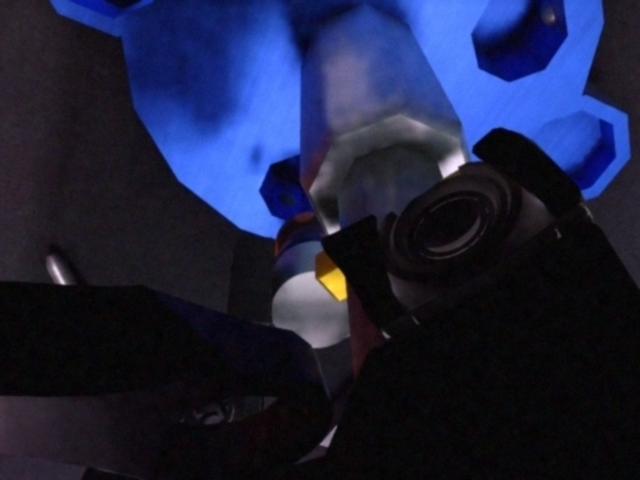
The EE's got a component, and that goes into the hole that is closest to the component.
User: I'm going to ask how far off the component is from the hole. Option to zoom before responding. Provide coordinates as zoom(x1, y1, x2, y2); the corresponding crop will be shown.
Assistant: zoom(150, 120, 450, 420)
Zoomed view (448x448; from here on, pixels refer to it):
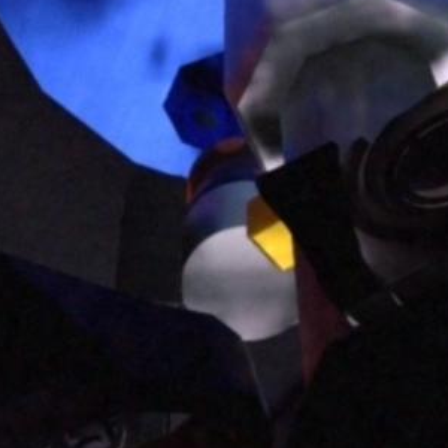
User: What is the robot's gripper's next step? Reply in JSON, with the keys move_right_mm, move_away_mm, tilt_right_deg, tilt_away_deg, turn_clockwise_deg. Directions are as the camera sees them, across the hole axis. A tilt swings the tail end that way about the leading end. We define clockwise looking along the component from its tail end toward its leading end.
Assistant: {"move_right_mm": -2.6, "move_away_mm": -11.5, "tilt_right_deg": -1, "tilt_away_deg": 10, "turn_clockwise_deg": 0}
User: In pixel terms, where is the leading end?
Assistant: [241, 183]
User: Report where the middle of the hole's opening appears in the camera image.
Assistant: [225, 106]
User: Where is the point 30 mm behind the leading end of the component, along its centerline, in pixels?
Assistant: [248, 281]
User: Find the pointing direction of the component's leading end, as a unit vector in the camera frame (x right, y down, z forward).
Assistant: [-0.04, -0.43, 0.90]
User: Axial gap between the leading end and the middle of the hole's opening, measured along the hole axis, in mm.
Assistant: 5.5 mm
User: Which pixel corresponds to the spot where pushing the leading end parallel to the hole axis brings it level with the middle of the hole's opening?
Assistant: [241, 164]
